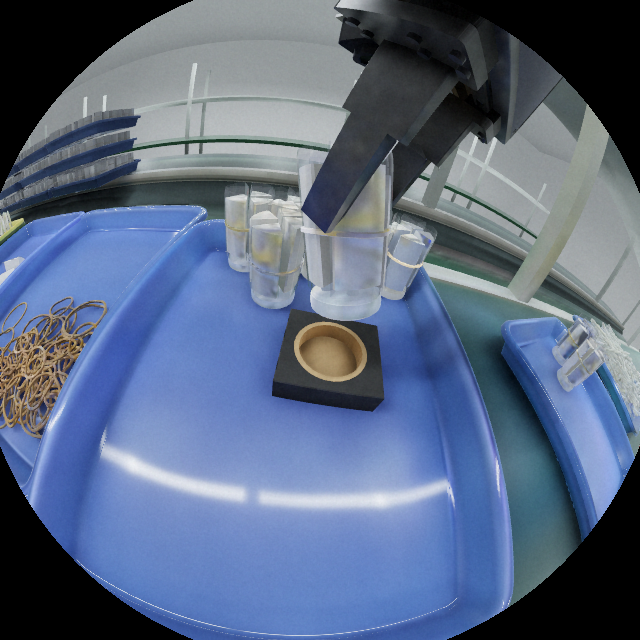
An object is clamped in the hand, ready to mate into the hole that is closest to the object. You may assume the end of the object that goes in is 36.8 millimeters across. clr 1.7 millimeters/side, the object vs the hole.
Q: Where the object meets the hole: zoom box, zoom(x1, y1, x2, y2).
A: zoom(170, 120, 460, 410)
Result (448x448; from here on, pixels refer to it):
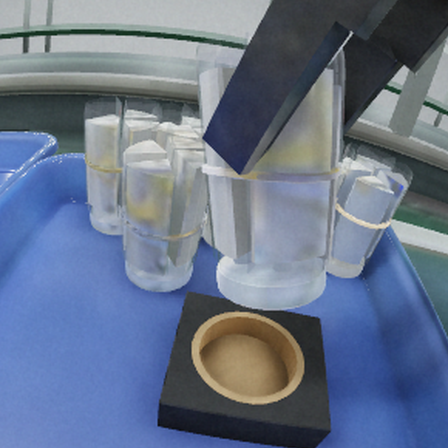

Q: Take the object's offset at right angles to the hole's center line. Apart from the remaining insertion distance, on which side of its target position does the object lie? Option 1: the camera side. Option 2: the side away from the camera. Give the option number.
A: 2

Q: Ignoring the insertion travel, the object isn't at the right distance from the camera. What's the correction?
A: Bring it closer to the camera.

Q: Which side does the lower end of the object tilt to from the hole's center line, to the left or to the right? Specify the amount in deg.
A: right, 17°

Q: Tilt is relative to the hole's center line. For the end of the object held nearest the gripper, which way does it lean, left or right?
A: left

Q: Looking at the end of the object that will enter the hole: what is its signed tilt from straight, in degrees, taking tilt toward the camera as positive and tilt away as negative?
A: 11°

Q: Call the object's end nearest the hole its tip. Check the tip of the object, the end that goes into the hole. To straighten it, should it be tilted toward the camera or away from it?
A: Away from it

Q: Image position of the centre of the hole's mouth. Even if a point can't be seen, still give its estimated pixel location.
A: [249, 353]

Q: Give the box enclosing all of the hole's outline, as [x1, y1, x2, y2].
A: [199, 316, 297, 396]

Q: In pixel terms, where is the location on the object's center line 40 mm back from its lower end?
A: [271, 167]

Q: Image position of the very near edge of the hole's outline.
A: [234, 393]

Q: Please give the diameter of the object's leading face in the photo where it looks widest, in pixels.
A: 106 px

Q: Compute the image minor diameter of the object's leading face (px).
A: 47 px

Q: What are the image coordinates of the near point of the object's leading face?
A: [258, 311]

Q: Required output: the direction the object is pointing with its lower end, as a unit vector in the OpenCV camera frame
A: [0.04, 0.87, 0.49]

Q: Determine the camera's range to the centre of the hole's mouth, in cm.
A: 14.6 cm

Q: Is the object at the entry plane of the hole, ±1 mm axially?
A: no

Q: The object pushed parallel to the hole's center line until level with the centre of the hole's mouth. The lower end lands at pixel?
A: [249, 346]
